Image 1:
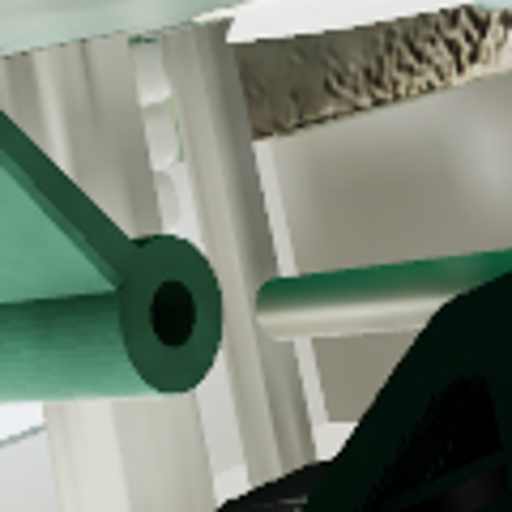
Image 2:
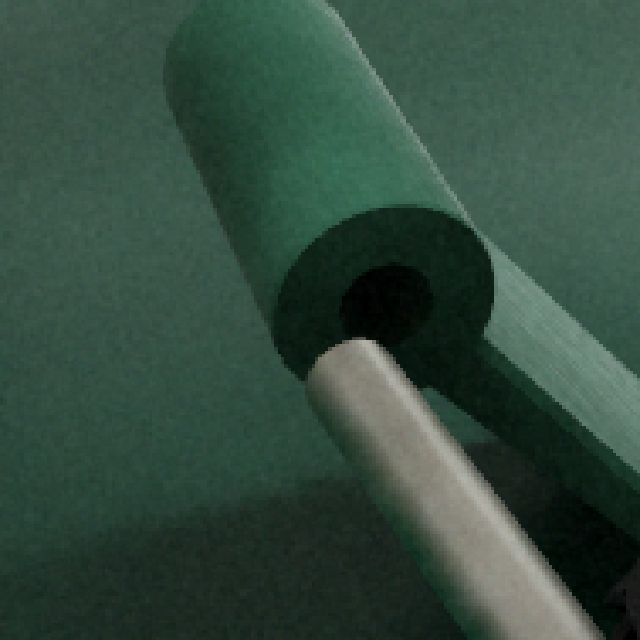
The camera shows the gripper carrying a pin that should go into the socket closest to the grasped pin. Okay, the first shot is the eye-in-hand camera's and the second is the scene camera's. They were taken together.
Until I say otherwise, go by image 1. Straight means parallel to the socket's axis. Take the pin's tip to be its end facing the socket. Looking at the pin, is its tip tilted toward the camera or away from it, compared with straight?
away

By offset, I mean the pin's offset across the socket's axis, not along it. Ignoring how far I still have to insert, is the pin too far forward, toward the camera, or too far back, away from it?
It's too far back.
